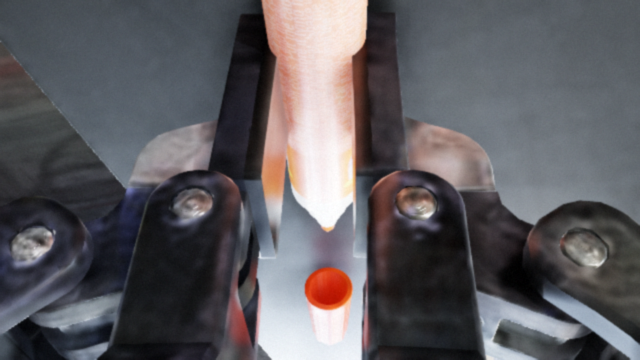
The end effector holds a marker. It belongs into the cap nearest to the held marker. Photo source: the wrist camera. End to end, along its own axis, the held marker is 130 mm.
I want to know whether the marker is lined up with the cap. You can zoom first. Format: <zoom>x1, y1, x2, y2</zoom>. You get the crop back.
<zoom>210, 140, 430, 360</zoom>
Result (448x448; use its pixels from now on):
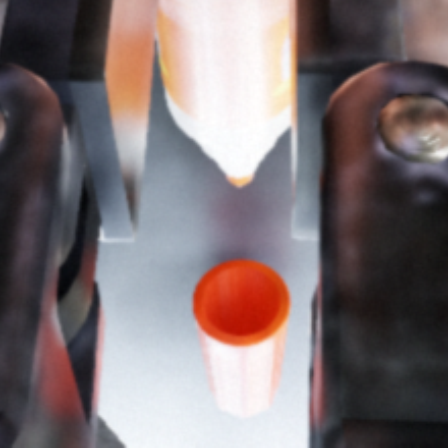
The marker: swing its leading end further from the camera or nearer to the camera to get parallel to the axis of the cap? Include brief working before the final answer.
If it were straight, the marker would be seen about 35° from end-on
It's seen about 25° from end-on
Its back end leans 35 - 25 = 10° nearer to the camera, so its leading end points further from the camera
Answer: nearer
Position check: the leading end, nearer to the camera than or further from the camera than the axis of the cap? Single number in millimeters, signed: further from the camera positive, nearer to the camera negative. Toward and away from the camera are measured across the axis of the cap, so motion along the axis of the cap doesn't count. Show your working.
Leading end at (240, 182), cap at (241, 300)
Gap along the axis ≈ 23.1 mm
Pushed straight in, it lands at (242, 273)
Its miss has a component of 27.5 px further from the camera
Scale that way ≈ 5.96 px/mm
Offset = 27.5 / 5.96 = 4.6 mm
Answer: 4.6
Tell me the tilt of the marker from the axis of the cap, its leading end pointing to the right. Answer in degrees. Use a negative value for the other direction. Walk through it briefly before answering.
Leading end at (240, 182)
30 mm back along its center line: (233, 68)
If it were straight, that would be at (235, 30)
The difference has a component of 3.1 px to the left
At about 8.84 px/mm, that's 3.1 / 8.84 = 0.4 mm
Its back end leans asin(0.4 / 30) = 1° that way, so its leading end points to the right
Answer: 1
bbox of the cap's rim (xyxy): [202, 267, 279, 335]
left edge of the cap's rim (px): (202, 301)
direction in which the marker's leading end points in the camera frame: [0.04, 0.50, 0.87]
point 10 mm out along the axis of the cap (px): (240, 264)
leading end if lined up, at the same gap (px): (238, 211)
